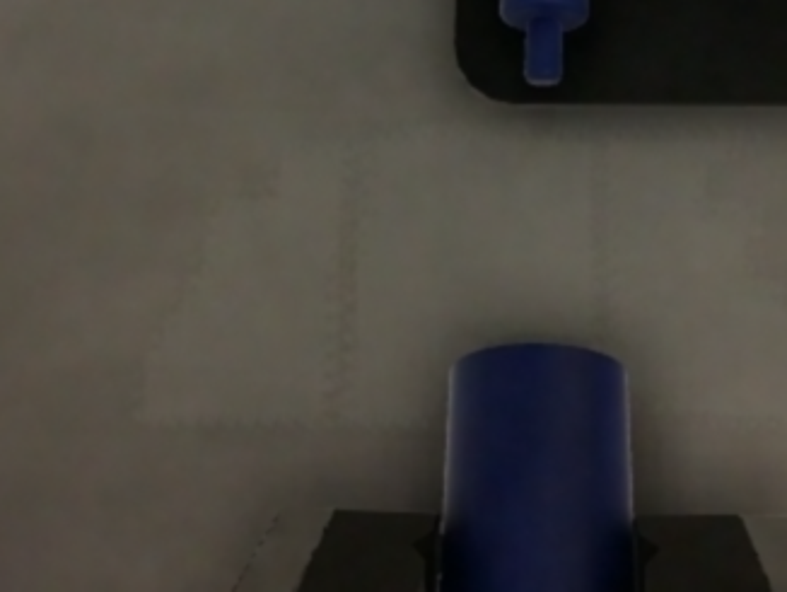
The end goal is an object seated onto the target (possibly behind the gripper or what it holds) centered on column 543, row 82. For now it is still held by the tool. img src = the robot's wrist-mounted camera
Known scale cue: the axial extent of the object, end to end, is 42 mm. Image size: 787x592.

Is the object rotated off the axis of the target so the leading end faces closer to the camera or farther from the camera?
Farther

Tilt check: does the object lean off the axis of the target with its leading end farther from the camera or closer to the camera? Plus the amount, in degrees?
Farther, 22°

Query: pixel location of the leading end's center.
(538, 375)

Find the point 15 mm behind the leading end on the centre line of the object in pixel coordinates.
(537, 538)

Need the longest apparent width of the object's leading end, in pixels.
177 px

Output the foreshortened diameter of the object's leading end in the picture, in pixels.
59 px

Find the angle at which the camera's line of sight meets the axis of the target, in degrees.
75°

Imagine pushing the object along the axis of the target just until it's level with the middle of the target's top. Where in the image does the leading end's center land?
(540, 82)

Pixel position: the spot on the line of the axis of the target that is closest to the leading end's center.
(541, 375)

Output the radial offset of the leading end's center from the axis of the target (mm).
0.3 mm
